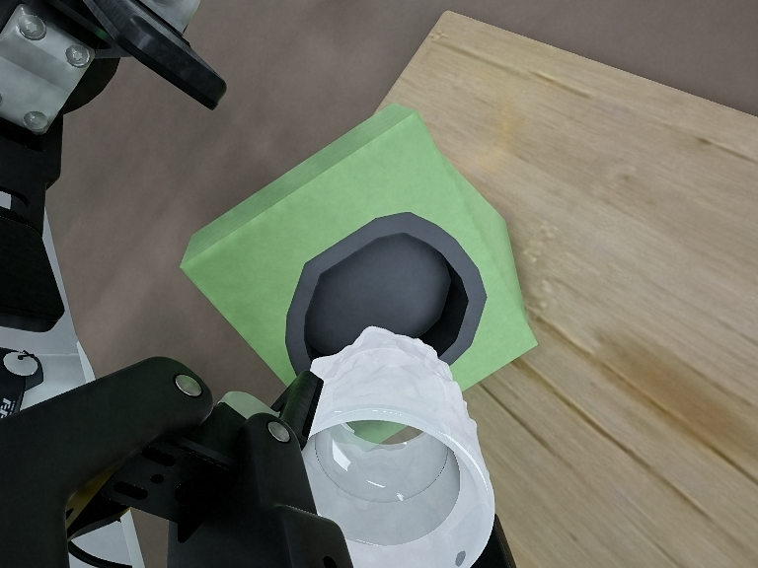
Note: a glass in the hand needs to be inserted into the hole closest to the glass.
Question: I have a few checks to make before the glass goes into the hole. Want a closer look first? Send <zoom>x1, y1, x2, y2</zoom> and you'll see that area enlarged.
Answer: <zoom>220, 108, 680, 568</zoom>
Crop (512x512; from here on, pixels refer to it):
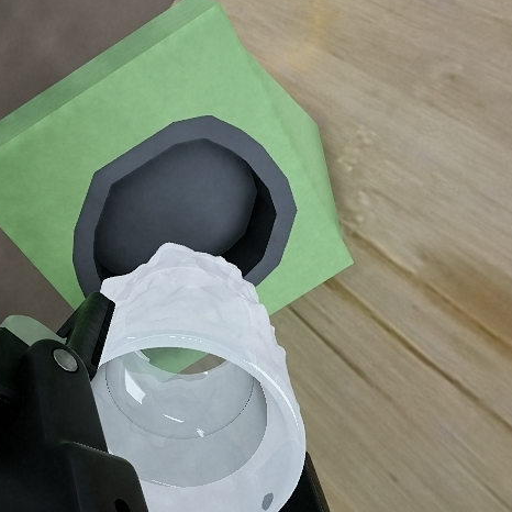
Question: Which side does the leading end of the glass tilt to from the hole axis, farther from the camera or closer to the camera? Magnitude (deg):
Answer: 12° farther
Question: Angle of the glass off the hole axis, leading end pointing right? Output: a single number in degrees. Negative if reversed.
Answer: 12
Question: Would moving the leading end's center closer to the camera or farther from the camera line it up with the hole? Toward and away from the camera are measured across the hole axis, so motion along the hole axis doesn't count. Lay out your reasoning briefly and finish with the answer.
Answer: Leading end at [176, 320], hole at [182, 232]
Gap along the axis ≈ 7.8 mm
Pushed straight in, it lands at [171, 306]
Its miss has a component of 63.8 px farther from the camera
Scale that way ≈ 2.58 px/mm
Offset = 63.8 / 2.58 = 24.7 mm
So: Closer
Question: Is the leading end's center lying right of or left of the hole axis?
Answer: Left
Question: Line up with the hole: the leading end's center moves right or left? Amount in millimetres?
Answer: 12.2 mm right
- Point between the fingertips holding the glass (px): [178, 390]
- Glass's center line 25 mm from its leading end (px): [170, 366]
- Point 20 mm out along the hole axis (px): [197, 265]
